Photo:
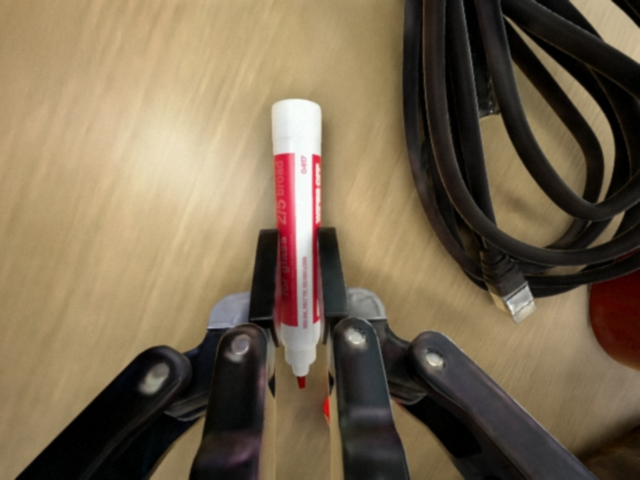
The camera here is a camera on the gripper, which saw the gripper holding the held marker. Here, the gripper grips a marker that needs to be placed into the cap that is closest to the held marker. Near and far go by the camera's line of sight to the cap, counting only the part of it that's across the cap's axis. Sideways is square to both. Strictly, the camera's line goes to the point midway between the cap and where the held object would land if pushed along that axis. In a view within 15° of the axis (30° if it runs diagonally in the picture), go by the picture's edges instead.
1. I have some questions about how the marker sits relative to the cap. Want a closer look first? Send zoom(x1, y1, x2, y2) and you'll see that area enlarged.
zoom(210, 290, 400, 480)
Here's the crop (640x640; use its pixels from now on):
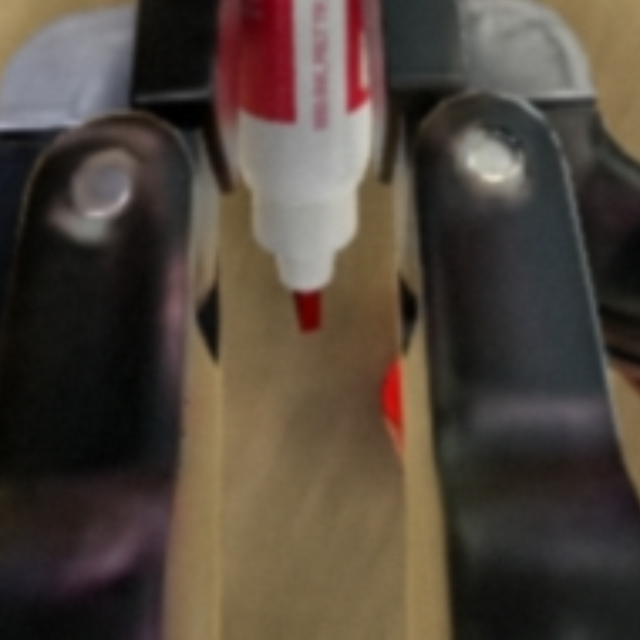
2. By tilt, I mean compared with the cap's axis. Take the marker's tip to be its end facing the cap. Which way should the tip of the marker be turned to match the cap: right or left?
Right
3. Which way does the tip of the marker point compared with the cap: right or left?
Left
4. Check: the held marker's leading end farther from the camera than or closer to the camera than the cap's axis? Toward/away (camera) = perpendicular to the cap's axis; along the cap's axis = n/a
closer
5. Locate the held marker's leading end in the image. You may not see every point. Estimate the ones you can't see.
(308, 325)
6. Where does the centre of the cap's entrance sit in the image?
(432, 378)
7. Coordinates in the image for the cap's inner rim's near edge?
(452, 413)
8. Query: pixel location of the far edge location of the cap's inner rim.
(413, 347)
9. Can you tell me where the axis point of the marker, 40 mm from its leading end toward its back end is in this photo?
(303, 24)
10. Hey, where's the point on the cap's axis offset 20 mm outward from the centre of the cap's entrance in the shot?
(372, 261)
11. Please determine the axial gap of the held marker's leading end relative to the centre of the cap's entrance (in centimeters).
1.89 cm
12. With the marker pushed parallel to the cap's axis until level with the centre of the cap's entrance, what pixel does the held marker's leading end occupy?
(369, 438)
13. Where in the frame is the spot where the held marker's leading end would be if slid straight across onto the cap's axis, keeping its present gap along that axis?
(375, 268)
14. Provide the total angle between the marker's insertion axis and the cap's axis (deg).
24°
